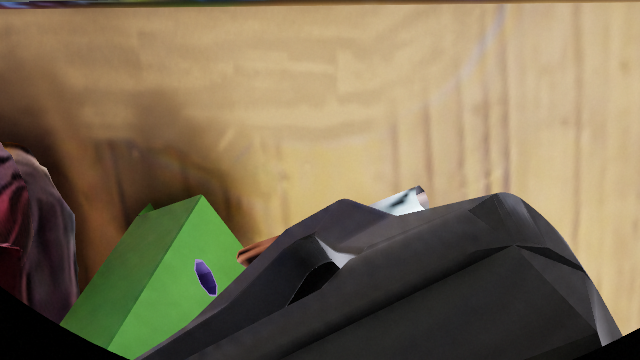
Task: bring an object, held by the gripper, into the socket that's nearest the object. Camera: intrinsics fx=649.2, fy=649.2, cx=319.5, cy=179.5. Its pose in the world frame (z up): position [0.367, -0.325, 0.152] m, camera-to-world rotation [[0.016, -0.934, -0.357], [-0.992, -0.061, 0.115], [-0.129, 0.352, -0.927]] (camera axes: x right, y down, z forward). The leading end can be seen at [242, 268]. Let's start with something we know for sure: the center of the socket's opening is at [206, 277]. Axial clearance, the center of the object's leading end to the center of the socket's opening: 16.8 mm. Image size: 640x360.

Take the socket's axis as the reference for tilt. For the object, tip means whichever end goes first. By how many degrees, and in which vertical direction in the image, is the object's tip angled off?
5° down
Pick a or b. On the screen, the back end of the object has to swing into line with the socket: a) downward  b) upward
a
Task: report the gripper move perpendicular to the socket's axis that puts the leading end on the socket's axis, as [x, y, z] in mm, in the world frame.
[-2.2, -3.1, -6.9]
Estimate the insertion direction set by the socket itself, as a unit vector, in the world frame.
[-0.44, 0.86, -0.25]
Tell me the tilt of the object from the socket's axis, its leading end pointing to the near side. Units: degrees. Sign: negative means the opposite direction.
-1
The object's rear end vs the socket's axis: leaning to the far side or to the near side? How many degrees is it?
1 deg to the near side
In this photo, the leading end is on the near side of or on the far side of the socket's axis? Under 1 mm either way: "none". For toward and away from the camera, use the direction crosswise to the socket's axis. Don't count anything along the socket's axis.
Near side
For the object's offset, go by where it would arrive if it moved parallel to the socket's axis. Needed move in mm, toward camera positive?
-7.9 mm
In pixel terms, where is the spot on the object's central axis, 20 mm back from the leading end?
[321, 237]
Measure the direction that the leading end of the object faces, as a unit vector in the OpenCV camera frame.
[-0.80, 0.35, 0.49]
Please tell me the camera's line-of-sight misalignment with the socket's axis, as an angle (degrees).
49
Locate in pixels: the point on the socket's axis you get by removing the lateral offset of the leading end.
[264, 262]
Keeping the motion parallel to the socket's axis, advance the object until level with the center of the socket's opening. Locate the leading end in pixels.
[182, 283]
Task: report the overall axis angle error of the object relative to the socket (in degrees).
5
